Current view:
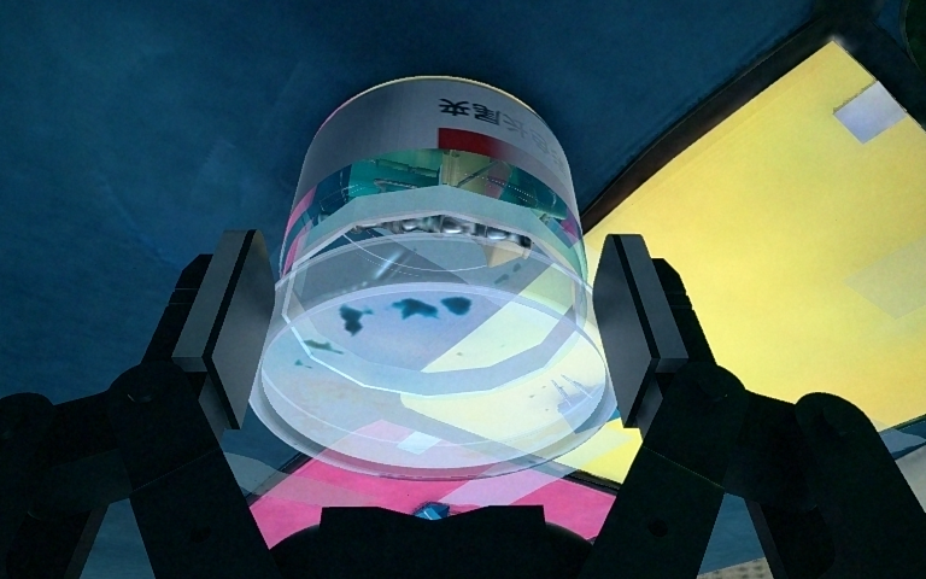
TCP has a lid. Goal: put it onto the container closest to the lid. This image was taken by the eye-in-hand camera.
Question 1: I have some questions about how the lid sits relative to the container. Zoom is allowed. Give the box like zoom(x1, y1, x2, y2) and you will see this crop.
zoom(140, 0, 700, 560)
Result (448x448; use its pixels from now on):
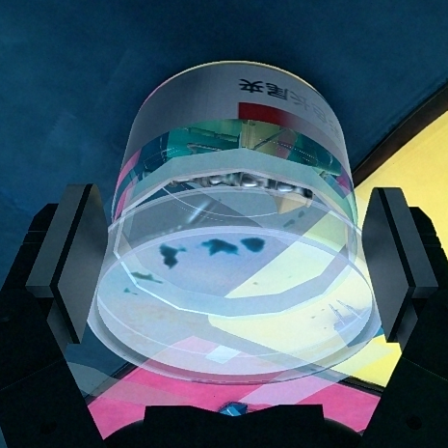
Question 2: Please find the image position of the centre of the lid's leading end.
x=236, y=290
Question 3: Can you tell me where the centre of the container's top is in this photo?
x=235, y=257
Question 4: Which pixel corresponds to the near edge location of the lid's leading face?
x=239, y=185
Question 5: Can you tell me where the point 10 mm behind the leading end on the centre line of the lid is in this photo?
x=236, y=314
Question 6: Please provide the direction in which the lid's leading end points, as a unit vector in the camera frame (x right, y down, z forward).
[-0.01, -0.75, 0.66]
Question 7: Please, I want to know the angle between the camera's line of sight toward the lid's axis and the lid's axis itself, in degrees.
56
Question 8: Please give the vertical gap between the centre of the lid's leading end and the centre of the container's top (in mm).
20.2
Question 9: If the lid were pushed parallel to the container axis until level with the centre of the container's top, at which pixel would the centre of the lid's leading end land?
x=237, y=246
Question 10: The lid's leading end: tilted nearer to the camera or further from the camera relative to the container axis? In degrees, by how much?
1° further
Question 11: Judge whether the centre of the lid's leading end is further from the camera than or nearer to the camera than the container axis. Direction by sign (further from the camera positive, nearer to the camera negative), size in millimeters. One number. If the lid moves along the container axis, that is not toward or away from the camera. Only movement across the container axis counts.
-6.9
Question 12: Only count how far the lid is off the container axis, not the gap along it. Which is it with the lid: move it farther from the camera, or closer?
Move it farther from the camera, 6.9 mm.
